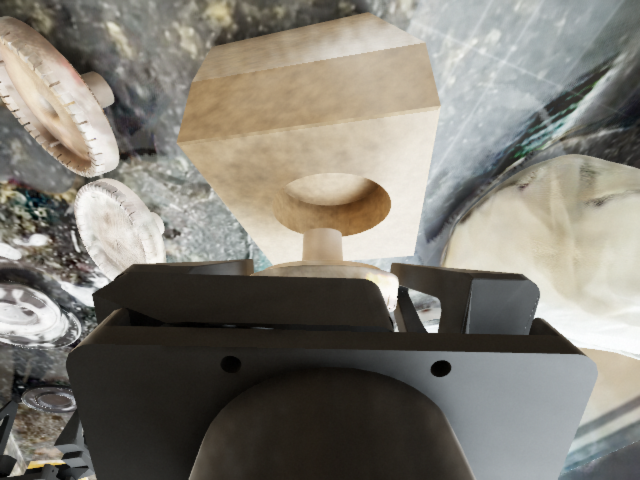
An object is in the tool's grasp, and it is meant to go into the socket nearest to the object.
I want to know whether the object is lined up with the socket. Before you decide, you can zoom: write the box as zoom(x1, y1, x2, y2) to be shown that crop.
zoom(220, 50, 460, 290)
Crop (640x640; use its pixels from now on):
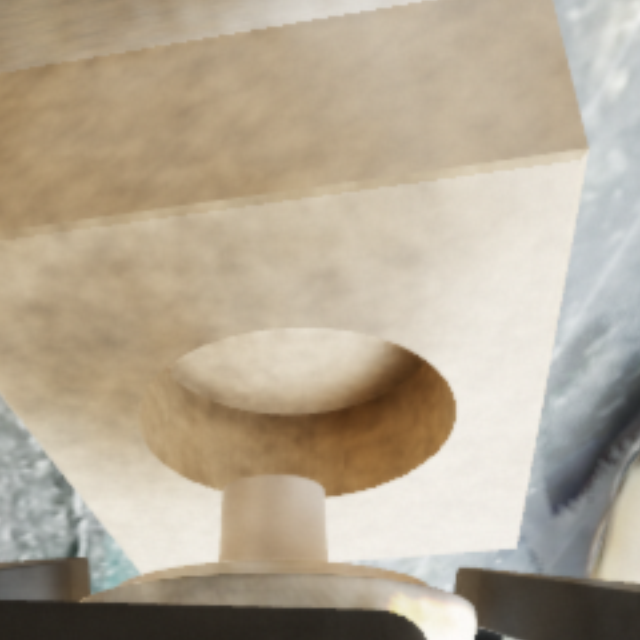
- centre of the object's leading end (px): (273, 490)
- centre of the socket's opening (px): (296, 427)
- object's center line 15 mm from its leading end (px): (273, 568)
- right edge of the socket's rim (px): (454, 424)
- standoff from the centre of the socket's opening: 13 mm
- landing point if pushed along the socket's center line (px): (272, 429)
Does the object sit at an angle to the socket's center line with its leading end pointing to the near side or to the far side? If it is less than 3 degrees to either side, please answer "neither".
near side
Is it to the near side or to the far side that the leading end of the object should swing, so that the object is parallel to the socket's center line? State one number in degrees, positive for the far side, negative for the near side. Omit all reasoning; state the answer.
9
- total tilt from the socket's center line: 9 degrees
